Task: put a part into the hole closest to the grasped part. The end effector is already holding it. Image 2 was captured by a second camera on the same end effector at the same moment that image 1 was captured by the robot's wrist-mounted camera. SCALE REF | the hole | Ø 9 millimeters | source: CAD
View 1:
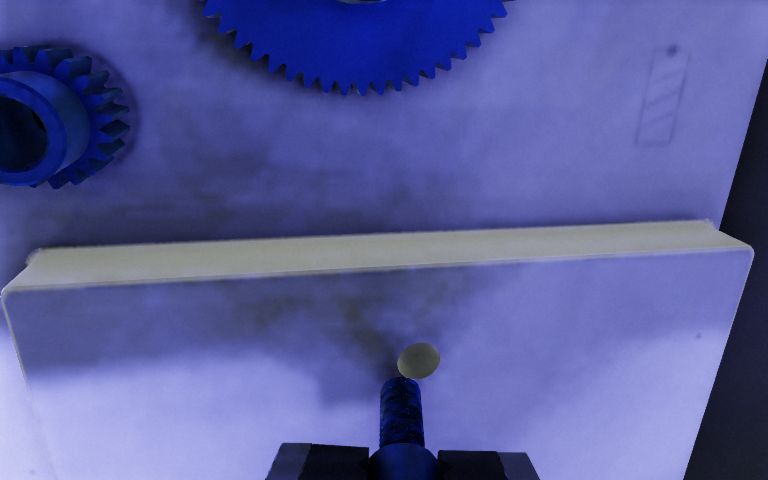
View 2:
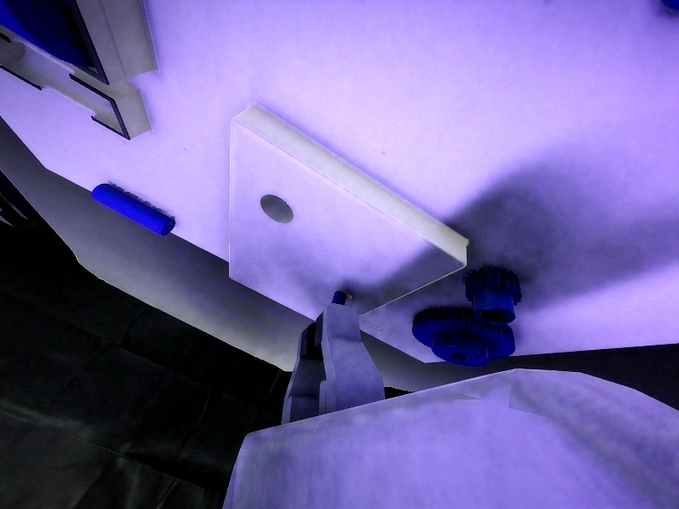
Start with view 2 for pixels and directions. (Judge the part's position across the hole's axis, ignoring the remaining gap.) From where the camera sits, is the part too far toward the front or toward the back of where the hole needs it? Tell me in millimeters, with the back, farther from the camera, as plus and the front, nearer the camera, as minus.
-6 mm
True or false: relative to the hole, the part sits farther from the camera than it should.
False
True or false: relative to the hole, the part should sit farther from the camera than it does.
True
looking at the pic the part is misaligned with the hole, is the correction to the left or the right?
to the right
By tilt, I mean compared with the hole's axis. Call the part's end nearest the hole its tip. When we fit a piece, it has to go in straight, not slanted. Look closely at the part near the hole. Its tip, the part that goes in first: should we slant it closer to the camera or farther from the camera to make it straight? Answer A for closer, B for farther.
A
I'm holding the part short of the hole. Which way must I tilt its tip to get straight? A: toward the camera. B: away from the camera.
A
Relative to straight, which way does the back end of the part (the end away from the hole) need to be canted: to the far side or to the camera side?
Far side
